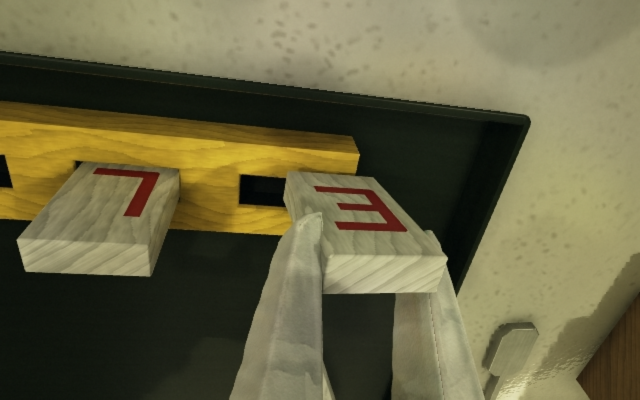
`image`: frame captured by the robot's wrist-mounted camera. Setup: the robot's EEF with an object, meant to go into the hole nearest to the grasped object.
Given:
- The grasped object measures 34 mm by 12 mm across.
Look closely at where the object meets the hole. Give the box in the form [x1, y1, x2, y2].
[180, 80, 460, 360]
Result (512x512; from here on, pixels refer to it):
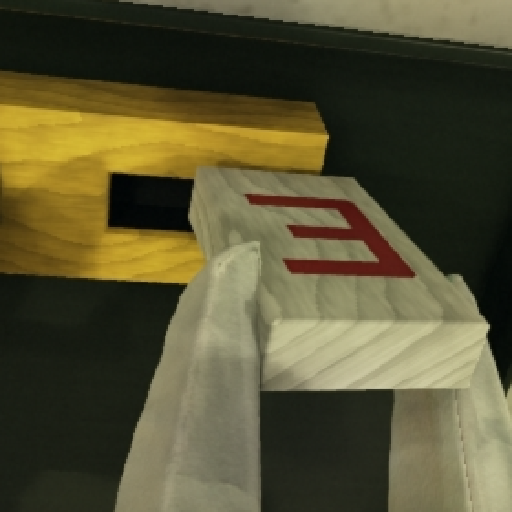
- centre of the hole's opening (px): [193, 209]
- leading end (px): [272, 197]
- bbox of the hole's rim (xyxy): [105, 172, 281, 243]
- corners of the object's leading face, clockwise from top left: [195, 164], [355, 176], [342, 228], [187, 219]
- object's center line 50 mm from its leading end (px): [362, 334]
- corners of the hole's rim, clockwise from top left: [108, 172], [281, 186], [271, 243], [105, 231]
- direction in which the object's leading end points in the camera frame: [-0.25, -0.43, 0.87]
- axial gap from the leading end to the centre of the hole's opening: 6 mm
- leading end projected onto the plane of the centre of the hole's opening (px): [269, 183]
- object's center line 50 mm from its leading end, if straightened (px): [312, 364]
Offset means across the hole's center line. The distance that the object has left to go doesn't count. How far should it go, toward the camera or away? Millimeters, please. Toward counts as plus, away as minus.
-4 mm
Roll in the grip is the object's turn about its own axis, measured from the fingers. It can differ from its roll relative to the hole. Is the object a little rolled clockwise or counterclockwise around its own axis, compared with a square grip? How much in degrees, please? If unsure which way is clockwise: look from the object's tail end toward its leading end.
counterclockwise, 12 deg
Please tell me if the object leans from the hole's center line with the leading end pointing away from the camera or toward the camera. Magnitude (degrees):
away, 4 deg
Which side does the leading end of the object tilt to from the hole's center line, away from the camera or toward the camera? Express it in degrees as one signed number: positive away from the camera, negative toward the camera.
4
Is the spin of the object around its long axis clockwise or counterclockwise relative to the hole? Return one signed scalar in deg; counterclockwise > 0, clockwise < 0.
-3
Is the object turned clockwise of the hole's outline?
Yes.
